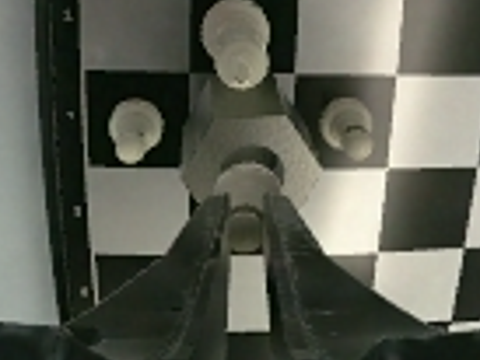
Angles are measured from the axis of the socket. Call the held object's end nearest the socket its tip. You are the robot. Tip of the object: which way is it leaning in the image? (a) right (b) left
a
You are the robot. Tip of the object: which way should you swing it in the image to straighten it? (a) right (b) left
b
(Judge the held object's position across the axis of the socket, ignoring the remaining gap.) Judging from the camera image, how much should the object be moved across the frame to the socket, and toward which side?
1.5 mm toward the right
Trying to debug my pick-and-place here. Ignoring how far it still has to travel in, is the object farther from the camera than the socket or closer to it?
Closer
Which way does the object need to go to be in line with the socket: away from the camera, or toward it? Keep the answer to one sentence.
It needs to go away from the camera.
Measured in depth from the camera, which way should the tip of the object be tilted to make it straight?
Toward the camera
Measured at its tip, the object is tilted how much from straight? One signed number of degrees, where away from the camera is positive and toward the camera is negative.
+5°
